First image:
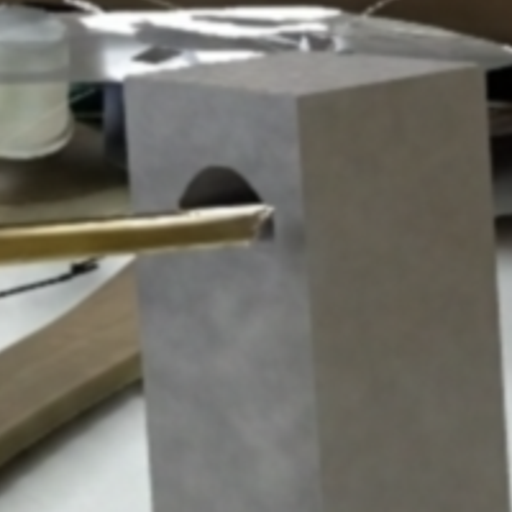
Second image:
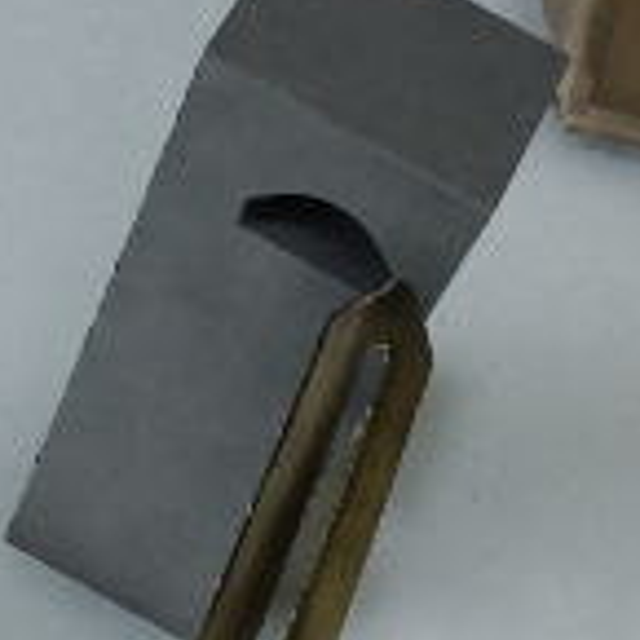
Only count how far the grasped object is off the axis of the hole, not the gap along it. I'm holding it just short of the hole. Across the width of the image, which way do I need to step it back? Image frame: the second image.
To the left.

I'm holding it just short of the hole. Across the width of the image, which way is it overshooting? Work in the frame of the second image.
To the right.

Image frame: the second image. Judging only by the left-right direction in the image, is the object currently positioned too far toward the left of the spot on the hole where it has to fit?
No

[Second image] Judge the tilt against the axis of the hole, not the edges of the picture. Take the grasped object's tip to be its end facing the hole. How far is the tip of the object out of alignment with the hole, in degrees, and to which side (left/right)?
3.8 degrees, left

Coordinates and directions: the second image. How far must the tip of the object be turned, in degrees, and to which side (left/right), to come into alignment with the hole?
3.8 degrees, right

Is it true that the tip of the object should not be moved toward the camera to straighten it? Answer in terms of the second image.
No
